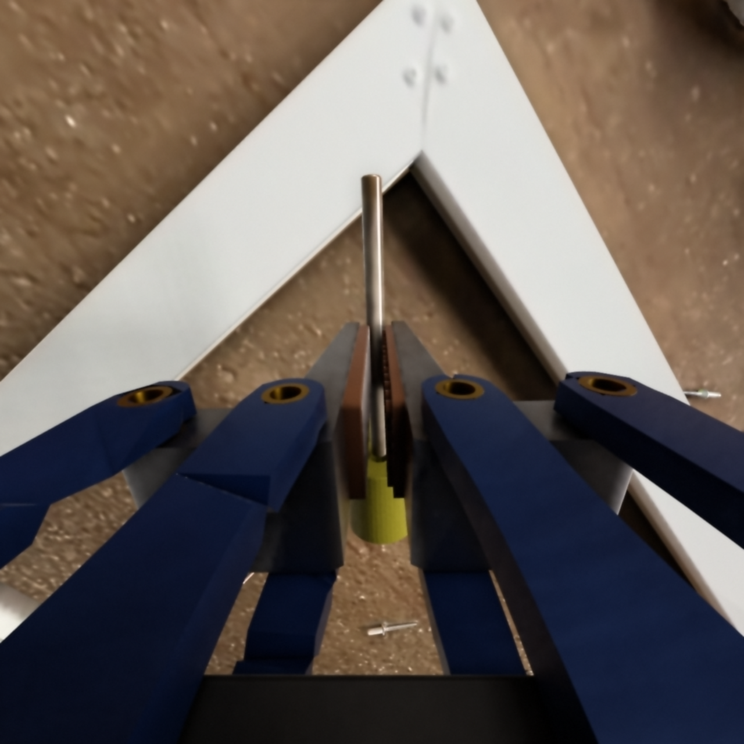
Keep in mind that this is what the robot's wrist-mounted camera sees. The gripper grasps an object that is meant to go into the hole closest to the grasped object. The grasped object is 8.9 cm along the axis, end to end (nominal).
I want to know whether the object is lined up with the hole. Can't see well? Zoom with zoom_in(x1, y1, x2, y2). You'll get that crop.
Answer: zoom_in(320, 360, 440, 480)
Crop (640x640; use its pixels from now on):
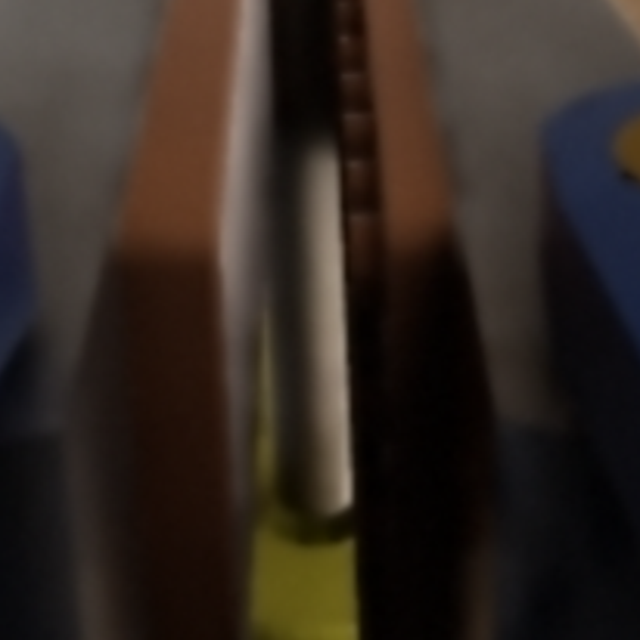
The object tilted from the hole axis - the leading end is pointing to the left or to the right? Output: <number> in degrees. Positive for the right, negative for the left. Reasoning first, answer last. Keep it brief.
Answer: Leading end at (314, 496)
30 mm back along its center line: (303, 94)
If it were straight, that would be at (300, 85)
The difference has a component of 2.7 px to the right
At about 15.59 px/mm, that's 2.7 / 15.59 = 0.2 mm
Its tail end leans asin(0.2 / 30) = 0° that way
Answer: 0
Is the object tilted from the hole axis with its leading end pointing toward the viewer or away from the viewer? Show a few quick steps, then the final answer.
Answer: If it were straight, the object would be seen about 59° from end-on
It's seen about 56° from end-on
Its tail end leans 59 - 56 = 3° toward the viewer, so its leading end points away from the viewer
Answer: away
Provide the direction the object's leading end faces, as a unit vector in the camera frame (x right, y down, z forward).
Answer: [0.03, 0.94, 0.33]
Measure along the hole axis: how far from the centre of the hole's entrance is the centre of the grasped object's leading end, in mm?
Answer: 1.8 mm
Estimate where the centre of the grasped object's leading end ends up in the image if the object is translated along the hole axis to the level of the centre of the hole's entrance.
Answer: (315, 519)
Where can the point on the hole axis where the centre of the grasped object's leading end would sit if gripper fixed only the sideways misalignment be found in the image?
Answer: (315, 495)
